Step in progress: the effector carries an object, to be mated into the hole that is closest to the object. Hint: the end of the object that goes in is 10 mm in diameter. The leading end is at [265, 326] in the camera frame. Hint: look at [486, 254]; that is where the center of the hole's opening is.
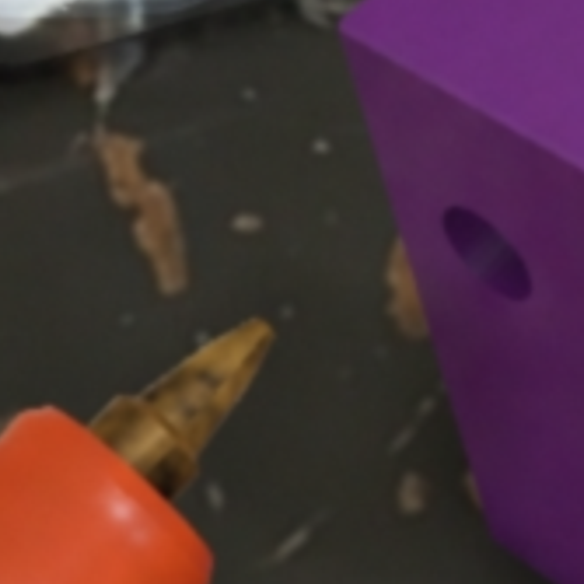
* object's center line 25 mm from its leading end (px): [71, 523]
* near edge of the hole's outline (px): [505, 238]
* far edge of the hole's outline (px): [469, 269]
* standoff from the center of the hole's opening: 21 mm
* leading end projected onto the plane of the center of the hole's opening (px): [419, 182]
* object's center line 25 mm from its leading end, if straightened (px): [64, 515]
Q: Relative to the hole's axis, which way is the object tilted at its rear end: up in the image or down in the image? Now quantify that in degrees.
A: down, 2°
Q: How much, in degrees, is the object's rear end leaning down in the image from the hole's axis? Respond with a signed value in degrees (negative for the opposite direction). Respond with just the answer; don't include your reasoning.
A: 2
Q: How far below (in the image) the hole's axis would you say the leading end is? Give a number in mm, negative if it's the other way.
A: -9
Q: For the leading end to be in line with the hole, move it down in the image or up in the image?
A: down
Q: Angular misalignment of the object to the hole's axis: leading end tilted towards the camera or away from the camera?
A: towards
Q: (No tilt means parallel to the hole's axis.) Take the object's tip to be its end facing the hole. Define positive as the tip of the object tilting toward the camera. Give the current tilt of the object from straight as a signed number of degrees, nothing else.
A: 3
